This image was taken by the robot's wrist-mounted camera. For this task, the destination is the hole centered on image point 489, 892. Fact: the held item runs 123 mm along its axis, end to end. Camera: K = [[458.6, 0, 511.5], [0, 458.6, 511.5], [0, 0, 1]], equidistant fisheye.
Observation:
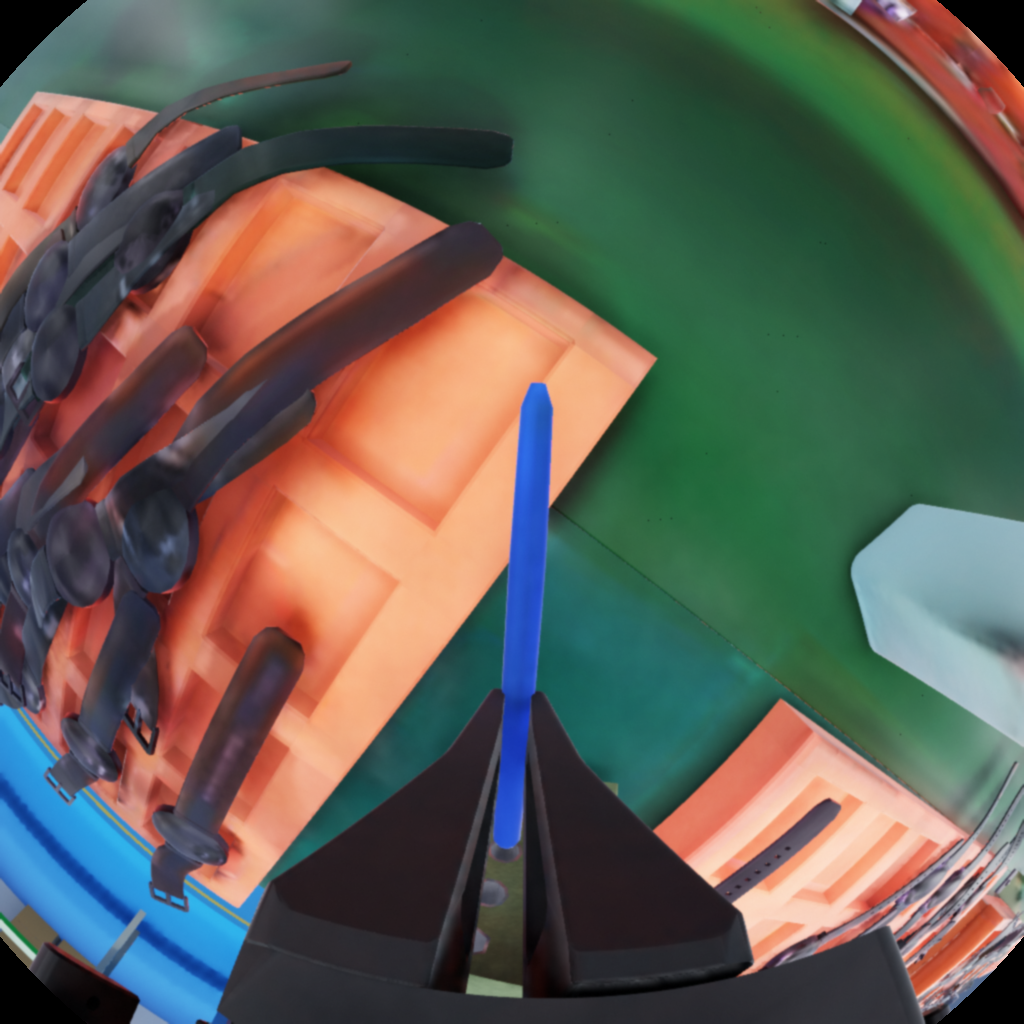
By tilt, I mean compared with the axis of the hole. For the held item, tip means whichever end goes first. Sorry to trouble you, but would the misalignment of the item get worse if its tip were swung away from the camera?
Yes
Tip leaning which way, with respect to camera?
Away from the camera.
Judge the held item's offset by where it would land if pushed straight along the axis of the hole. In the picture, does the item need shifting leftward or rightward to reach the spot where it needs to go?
It needs shifting leftward.
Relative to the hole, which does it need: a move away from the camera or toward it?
toward
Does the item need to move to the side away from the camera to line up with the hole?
No
